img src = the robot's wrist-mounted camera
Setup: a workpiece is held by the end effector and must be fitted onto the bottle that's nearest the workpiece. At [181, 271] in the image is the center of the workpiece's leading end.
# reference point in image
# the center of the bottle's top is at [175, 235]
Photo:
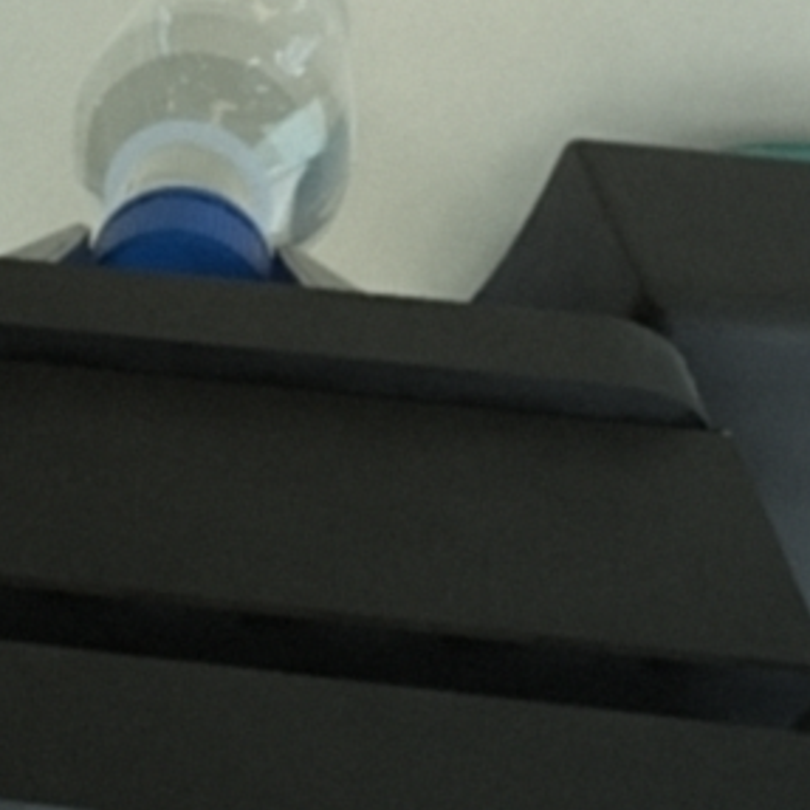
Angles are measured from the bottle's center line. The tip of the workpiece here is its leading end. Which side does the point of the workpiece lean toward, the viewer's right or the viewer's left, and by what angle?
The viewer's left, 5°

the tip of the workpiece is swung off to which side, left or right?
left

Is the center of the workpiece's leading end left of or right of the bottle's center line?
Right

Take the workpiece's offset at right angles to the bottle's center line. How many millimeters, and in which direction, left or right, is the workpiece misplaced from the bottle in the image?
3 mm, right
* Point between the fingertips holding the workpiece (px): [173, 255]
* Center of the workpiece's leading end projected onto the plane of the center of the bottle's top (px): [191, 240]
